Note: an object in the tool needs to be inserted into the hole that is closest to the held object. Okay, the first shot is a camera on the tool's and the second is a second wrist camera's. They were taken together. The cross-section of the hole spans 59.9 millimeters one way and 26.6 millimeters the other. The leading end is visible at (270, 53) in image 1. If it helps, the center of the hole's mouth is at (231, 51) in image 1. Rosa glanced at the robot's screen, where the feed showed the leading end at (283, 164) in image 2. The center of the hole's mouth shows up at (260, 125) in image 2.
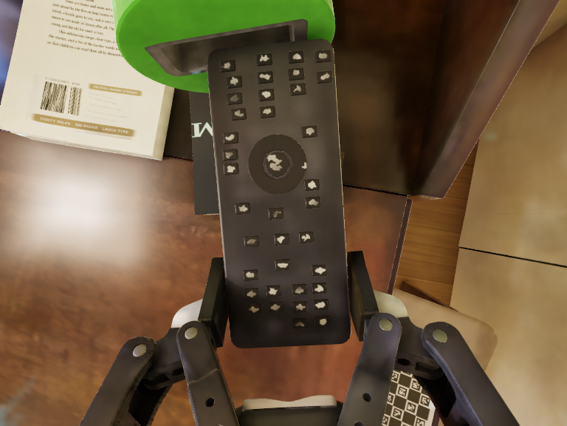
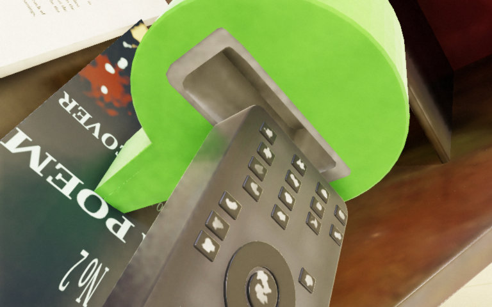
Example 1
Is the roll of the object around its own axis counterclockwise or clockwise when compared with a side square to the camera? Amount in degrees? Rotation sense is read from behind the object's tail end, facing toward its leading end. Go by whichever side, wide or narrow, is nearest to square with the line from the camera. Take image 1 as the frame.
counterclockwise, 3.6°
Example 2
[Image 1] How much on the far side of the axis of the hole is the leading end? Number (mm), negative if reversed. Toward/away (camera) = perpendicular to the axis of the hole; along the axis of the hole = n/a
1.5
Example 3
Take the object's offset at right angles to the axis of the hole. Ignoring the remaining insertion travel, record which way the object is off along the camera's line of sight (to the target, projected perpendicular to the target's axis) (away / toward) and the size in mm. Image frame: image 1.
Away, 1.5 mm
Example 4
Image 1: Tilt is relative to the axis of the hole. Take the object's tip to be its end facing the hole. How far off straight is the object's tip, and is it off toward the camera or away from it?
4.7°, toward the camera
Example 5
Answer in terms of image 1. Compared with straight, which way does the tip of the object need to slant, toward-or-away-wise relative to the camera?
Away from the camera
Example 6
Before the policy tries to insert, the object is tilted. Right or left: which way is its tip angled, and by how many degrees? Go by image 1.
Right, 3.5 degrees
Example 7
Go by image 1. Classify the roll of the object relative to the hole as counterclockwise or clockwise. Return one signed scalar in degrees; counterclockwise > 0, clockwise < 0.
0.6
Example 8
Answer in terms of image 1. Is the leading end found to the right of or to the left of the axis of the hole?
right
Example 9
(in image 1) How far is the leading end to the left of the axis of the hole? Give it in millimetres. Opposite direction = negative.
-18.1
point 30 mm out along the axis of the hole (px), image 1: (240, 113)
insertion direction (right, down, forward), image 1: [-0.14, -0.99, 0.02]
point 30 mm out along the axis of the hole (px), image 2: (240, 189)
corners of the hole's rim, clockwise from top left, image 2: (176, 82), (231, 43), (339, 165), (282, 187)
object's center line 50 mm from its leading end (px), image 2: (237, 282)
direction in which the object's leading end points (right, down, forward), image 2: [0.33, -0.67, 0.66]
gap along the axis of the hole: 2.4 mm
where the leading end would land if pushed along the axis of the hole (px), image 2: (284, 160)
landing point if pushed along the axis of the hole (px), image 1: (269, 48)
